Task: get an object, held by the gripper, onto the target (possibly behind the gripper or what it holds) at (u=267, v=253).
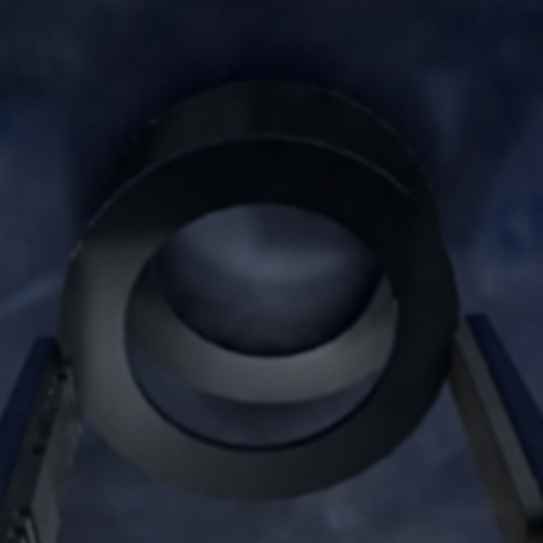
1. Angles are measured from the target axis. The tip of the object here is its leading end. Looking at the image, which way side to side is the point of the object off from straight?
Left
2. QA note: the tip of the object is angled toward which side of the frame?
Left
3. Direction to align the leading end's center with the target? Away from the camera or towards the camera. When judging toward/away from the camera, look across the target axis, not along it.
towards
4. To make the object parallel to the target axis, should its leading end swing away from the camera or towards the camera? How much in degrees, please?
1° towards
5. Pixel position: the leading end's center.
(260, 329)
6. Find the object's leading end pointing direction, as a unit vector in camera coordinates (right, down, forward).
[-0.13, -0.45, 0.88]
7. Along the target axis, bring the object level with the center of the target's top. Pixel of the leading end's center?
(265, 262)
